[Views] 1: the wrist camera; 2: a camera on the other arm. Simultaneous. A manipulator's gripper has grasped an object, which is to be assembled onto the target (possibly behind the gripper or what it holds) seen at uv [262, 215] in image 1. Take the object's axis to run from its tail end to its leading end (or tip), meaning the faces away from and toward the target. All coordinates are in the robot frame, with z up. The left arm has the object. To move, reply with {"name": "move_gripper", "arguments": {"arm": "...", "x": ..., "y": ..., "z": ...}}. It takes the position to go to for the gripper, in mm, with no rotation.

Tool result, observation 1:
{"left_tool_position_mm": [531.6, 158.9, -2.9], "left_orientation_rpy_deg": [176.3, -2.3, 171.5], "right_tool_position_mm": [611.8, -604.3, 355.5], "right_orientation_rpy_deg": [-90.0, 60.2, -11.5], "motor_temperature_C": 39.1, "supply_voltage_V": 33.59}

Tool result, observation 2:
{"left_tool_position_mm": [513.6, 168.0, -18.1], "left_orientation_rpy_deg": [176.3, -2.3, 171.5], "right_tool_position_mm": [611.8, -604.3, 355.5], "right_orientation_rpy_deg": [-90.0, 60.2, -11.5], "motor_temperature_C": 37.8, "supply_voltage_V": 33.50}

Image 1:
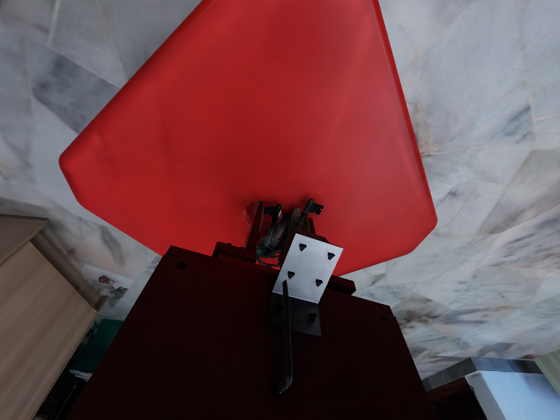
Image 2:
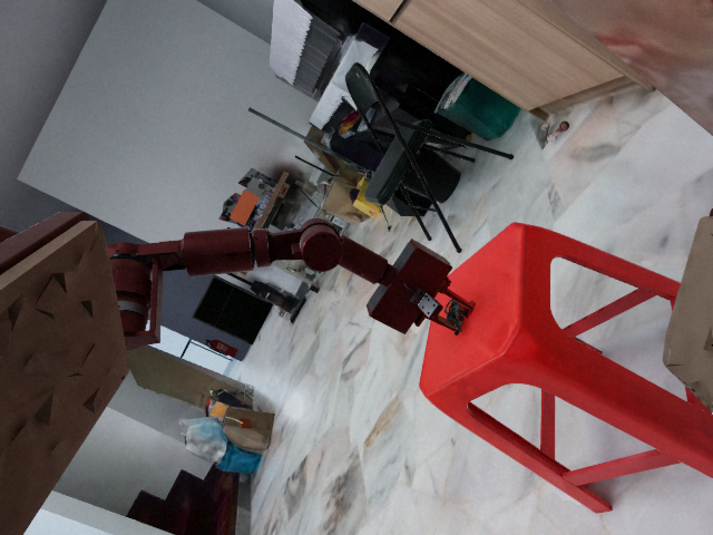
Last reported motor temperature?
37.8 C

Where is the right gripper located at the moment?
[611.8, -604.3, 355.5]

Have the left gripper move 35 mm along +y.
{"name": "move_gripper", "arguments": {"arm": "left", "x": 513.6, "y": 203.0, "z": -18.1}}
